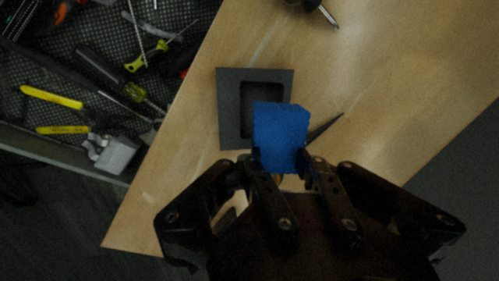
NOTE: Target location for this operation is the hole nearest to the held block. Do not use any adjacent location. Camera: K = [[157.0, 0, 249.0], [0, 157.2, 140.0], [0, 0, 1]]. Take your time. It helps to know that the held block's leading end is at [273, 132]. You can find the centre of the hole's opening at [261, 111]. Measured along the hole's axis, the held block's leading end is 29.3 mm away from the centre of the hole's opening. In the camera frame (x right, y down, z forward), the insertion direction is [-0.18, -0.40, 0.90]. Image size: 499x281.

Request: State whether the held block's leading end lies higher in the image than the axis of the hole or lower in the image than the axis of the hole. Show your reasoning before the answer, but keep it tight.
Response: Leading end at [273, 132], hole at [261, 111]
Gap along the axis ≈ 29.3 mm
Pushed straight in, it lands at [266, 123]
Its miss has a component of 12.1 px down in the image
Scale that way ≈ 0.82 px/mm
Offset = 12.1 / 0.82 = 14.8 mm
Answer: lower
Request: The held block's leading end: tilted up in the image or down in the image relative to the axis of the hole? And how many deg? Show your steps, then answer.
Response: Leading end at [273, 132]
20 mm back along its center line: [277, 139]
If it were straight, that would be at [280, 139]
The difference has a component of 0.1 px down in the image
At about 0.99 px/mm, that's 0.1 / 0.99 = 0.1 mm
Its tail end leans asin(0.1 / 20) = 0° that way
Answer: 0°
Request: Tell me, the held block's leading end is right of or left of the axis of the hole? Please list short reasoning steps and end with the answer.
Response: Leading end at [273, 132], hole at [261, 111]
Gap along the axis ≈ 29.3 mm
Pushed straight in, it lands at [266, 123]
Its miss has a component of 5.3 px right
Scale that way ≈ 0.82 px/mm
Offset = 5.3 / 0.82 = 6.5 mm
Answer: right
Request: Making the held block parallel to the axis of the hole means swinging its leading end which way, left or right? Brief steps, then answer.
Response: Leading end at [273, 132]
20 mm back along its center line: [277, 139]
If it were straight, that would be at [280, 139]
The difference has a component of 3.6 px left
At about 1.03 px/mm, that's 3.6 / 1.03 = 3.5 mm
Its tail end leans asin(3.5 / 20) = 10° that way, so its leading end points right
Answer: left
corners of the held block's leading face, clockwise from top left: [252, 100], [300, 102], [291, 158], [250, 157]
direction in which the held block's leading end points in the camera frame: [-0.01, -0.41, 0.91]
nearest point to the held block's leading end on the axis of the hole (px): [268, 118]
